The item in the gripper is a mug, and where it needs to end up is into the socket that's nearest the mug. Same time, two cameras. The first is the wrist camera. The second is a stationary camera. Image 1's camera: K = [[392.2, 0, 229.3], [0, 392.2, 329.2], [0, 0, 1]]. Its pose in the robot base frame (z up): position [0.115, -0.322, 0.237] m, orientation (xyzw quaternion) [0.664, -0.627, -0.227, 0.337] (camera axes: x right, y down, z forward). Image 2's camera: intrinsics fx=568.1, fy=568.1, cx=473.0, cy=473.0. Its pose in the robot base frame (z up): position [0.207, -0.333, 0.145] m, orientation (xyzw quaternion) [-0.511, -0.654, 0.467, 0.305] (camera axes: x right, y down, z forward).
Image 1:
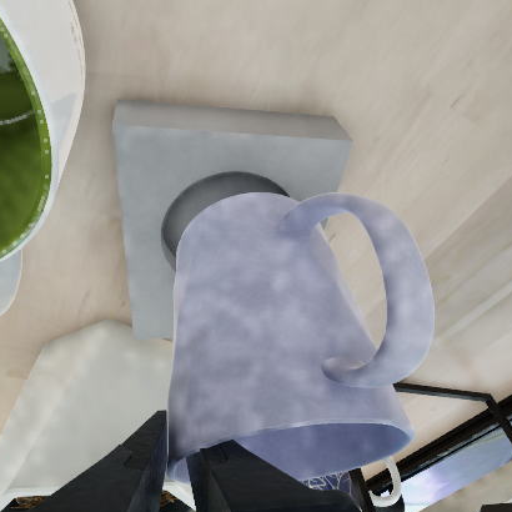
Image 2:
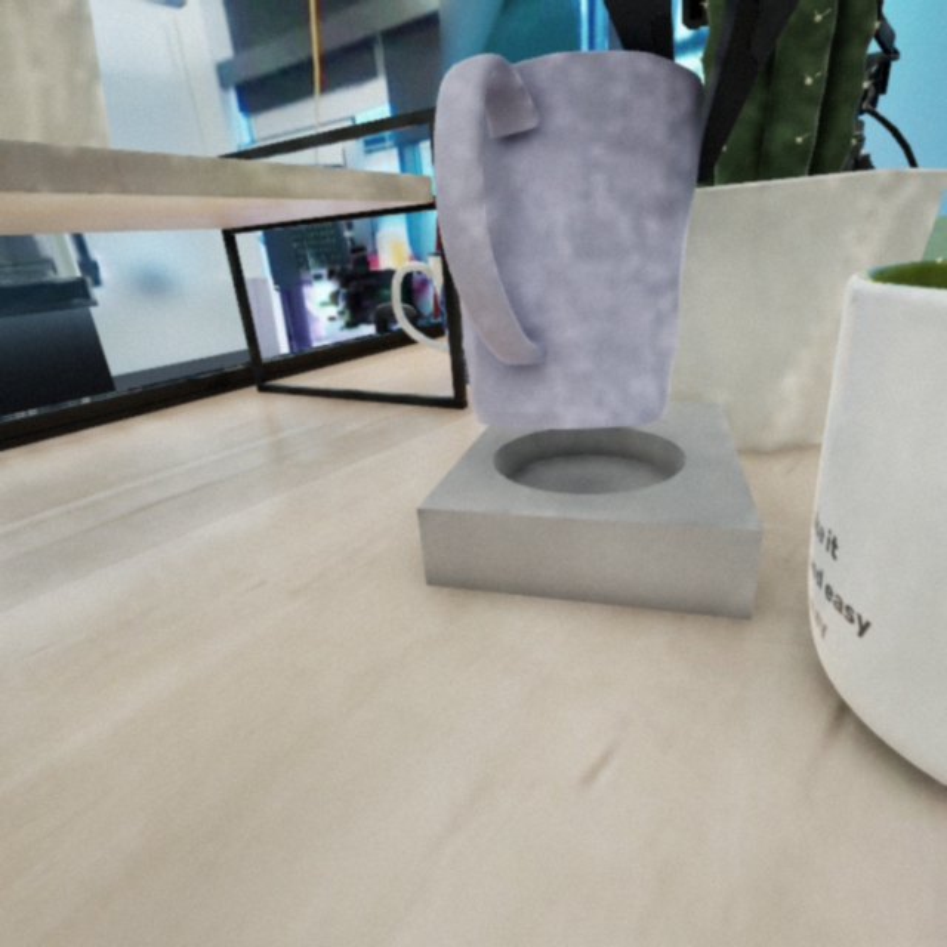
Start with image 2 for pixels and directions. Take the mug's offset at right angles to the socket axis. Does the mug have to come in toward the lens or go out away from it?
out
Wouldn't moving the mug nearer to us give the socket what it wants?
No
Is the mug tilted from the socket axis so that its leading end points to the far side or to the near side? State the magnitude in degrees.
11° to the near side
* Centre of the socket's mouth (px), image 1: (231, 239)
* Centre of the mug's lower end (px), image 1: (249, 249)
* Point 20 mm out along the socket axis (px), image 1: (236, 262)
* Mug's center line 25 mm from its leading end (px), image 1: (256, 291)
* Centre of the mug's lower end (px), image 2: (567, 417)
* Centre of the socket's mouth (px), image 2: (586, 455)
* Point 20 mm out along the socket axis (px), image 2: (586, 404)
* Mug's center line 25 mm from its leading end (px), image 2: (567, 347)
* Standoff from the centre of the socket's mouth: 16.9 mm
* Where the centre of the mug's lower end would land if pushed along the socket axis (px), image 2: (568, 459)
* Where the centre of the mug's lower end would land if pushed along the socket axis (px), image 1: (244, 230)
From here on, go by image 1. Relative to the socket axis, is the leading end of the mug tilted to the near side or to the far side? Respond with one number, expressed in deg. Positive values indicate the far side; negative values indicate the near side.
-10
